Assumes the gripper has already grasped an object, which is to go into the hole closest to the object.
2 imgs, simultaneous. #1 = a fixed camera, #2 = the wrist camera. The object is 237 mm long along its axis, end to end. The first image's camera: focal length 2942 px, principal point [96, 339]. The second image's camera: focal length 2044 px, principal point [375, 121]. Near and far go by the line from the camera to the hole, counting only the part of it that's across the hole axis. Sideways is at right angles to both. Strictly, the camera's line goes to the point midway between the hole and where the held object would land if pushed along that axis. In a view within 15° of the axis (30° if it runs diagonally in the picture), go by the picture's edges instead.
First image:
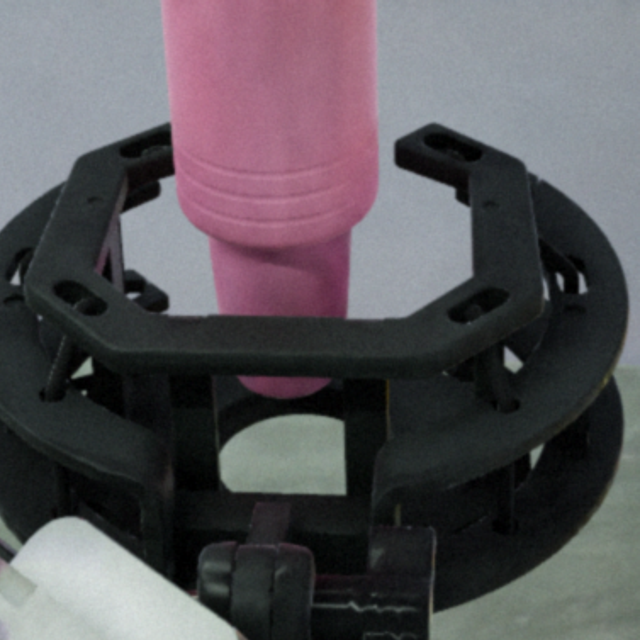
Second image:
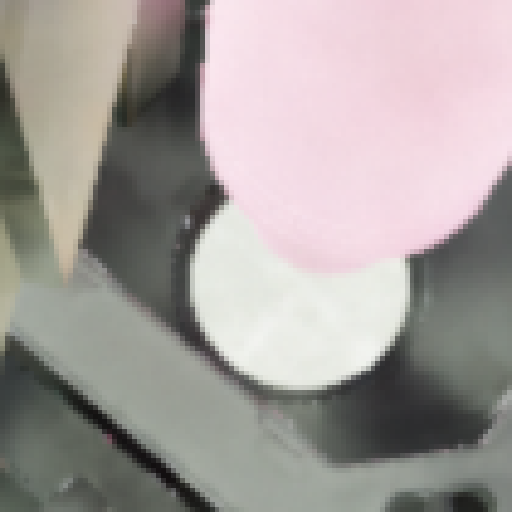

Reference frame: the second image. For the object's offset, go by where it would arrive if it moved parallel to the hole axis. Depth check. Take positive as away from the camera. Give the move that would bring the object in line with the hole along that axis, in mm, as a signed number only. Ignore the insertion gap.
-5.1

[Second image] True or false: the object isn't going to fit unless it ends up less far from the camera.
True
